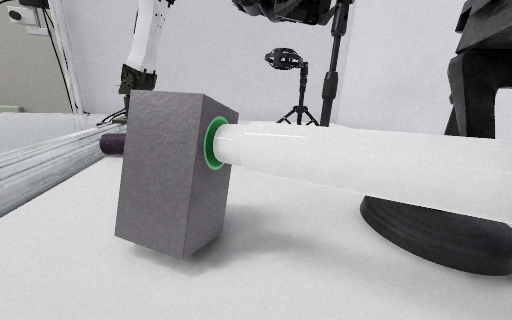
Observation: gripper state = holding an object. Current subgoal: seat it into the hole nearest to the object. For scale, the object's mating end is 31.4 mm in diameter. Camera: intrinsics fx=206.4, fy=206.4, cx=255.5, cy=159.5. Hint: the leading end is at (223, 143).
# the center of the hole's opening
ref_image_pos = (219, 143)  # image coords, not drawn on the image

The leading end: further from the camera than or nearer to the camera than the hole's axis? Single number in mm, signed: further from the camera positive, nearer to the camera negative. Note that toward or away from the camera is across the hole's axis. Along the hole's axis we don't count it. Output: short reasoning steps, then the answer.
Leading end at (223, 143), hole at (219, 143)
Gap along the axis ≈ 4.4 mm
Pushed straight in, it lands at (217, 142)
Its miss has a component of 1.9 px nearer to the camera
Scale that way ≈ 0.75 px/mm
Offset = 1.9 / 0.75 = 2.5 mm
Final answer: -2.5
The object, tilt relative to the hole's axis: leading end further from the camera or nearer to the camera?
further
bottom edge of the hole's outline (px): (216, 167)
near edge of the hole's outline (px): (205, 141)
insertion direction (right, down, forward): [-0.94, -0.15, 0.32]
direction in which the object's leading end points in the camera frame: [-0.92, -0.15, 0.37]
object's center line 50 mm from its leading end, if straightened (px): (299, 153)
